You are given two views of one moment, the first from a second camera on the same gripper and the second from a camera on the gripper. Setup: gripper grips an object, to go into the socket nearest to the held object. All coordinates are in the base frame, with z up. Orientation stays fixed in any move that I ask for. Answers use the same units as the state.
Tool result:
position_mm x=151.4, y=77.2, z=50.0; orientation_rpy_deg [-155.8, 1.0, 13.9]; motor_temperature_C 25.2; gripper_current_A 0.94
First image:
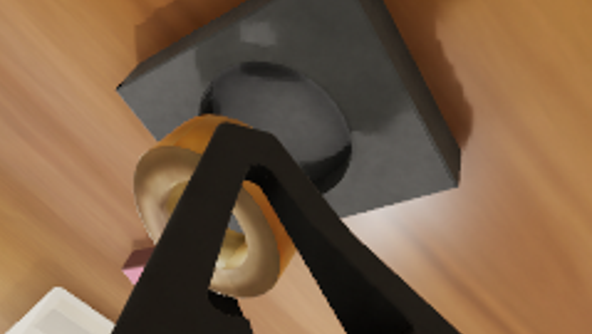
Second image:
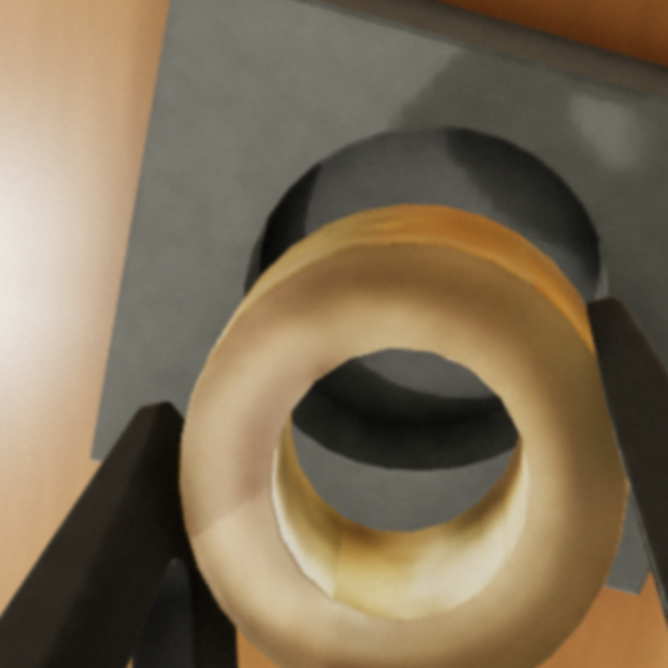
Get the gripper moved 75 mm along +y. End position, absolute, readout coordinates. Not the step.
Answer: x=151.4, y=152.2, z=50.0
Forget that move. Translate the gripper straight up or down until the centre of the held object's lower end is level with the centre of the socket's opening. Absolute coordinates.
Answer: x=151.4, y=77.2, z=20.6
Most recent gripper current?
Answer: 0.94 A
